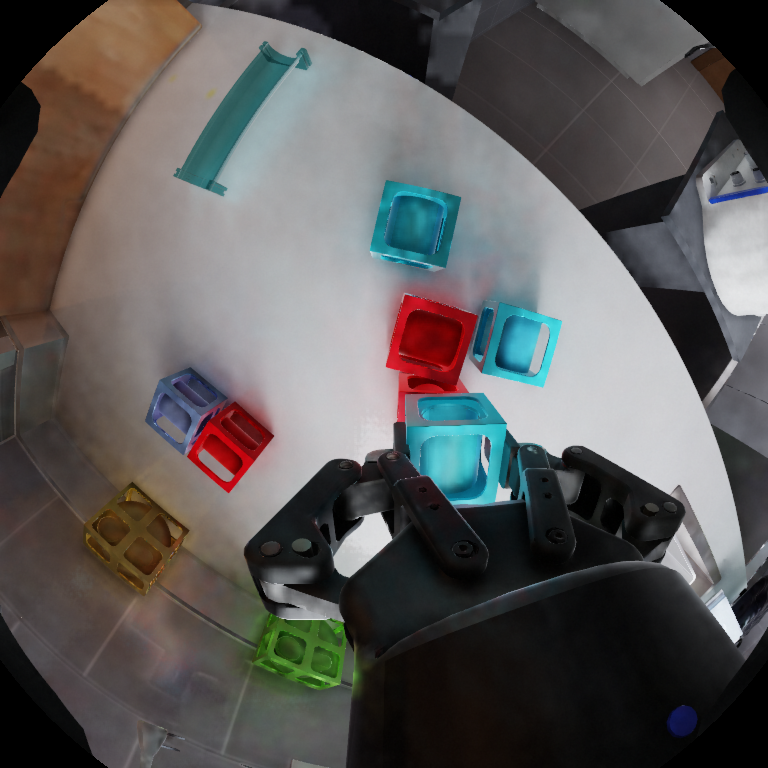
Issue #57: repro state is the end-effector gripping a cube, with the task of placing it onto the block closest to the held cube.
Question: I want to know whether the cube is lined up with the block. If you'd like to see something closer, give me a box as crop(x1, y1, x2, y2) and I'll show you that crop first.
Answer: crop(350, 320, 530, 500)
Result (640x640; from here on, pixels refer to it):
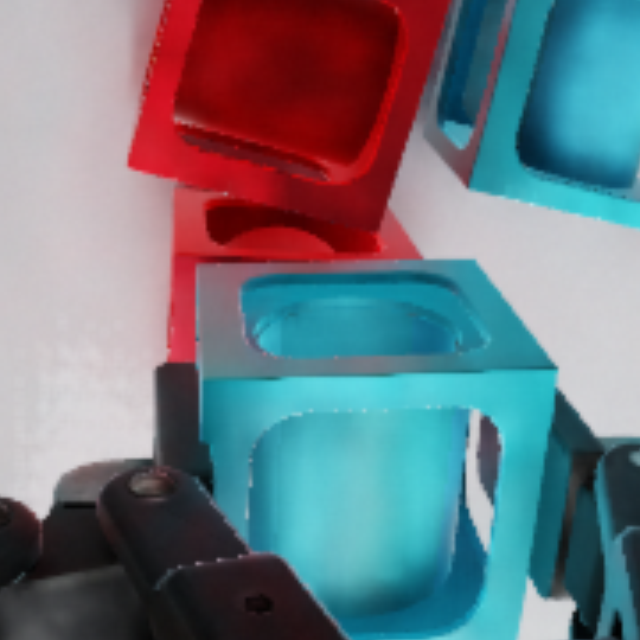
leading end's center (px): [332, 390]
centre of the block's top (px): [295, 379]
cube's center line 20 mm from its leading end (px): [353, 446]
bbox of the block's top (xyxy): [164, 254, 431, 491]
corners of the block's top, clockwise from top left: [172, 254], [431, 261], [404, 491], [164, 488]
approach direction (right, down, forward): [0.04, -0.28, 0.96]
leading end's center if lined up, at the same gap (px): [305, 421]
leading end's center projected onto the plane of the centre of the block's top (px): [320, 351]
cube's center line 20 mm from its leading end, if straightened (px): [349, 446]
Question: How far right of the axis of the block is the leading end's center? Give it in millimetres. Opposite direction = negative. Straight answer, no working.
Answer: 5.6
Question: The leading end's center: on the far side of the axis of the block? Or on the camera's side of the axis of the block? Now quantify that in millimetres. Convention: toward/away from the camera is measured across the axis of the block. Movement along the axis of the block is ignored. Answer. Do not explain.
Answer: 3.9 mm to the camera's side
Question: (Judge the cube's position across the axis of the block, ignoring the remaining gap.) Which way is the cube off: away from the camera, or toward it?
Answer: toward
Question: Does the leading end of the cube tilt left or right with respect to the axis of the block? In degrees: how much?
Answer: 1° left
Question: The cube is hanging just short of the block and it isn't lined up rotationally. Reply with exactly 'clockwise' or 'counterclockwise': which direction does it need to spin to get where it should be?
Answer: clockwise
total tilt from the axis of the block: 2°
